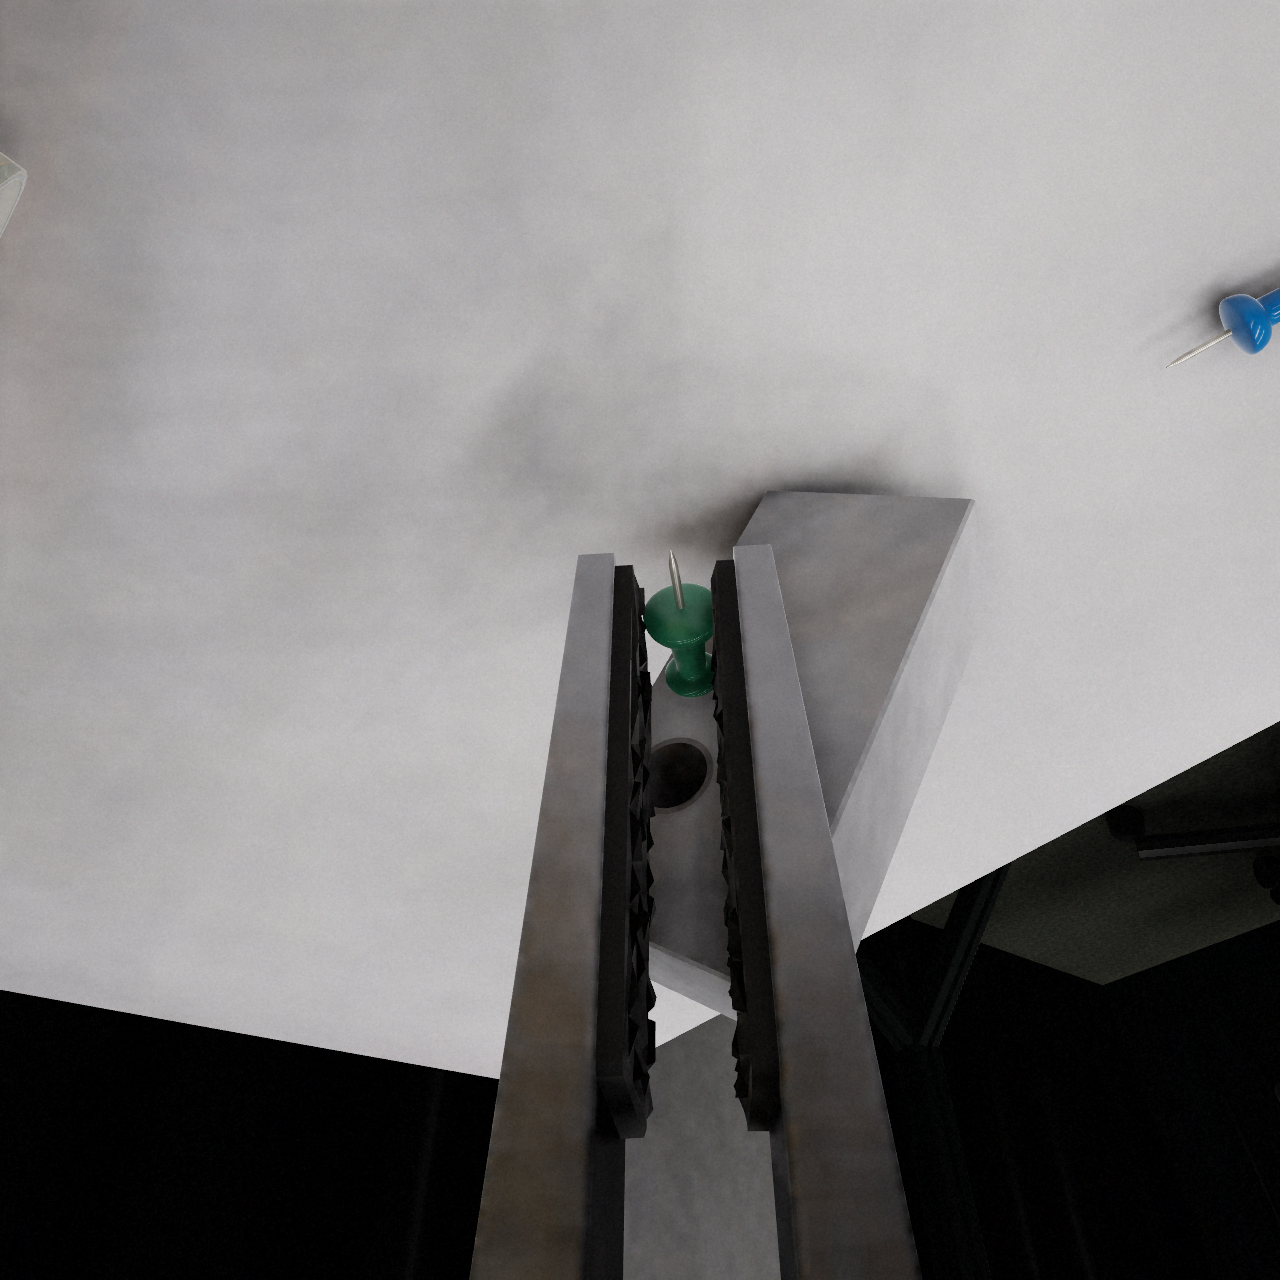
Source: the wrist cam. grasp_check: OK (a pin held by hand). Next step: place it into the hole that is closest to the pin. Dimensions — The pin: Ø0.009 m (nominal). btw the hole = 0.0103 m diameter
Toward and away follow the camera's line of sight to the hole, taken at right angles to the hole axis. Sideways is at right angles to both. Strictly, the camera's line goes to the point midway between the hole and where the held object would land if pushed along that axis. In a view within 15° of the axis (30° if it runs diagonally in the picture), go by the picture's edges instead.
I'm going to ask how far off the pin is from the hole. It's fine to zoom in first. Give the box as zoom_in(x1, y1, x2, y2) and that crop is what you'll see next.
zoom_in(450, 500, 920, 970)
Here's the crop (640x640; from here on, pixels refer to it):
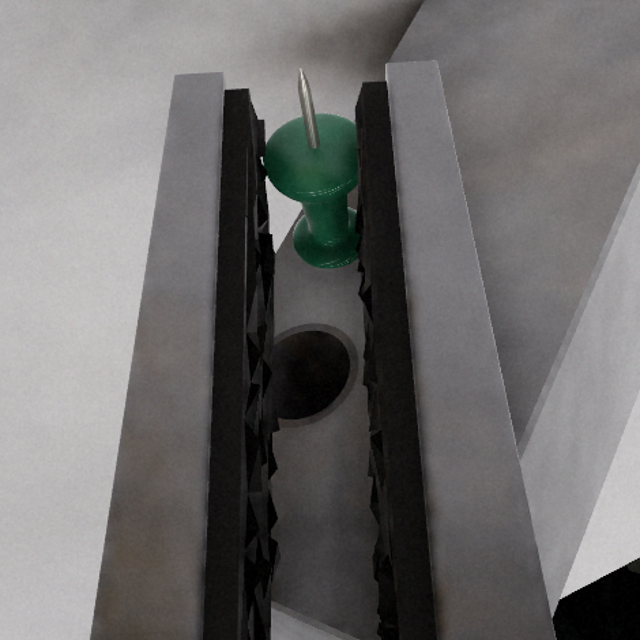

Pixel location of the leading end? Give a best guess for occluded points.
[331, 238]

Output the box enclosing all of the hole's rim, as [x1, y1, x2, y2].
[254, 330, 349, 419]

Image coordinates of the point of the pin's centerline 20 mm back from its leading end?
[302, 86]

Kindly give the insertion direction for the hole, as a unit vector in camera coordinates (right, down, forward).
[0.39, 0.63, 0.67]

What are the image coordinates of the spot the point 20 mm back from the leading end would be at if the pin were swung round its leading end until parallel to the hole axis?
[244, 87]

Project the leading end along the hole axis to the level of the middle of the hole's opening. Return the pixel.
[382, 327]

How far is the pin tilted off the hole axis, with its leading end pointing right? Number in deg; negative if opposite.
-11

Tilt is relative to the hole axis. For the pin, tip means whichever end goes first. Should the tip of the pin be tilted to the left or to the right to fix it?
The tip should be tilted to the right.

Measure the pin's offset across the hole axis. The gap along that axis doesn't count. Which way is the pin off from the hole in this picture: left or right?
right

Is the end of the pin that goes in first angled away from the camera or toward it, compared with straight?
away

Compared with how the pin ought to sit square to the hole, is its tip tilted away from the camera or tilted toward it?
Away from the camera

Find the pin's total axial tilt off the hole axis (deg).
14 deg
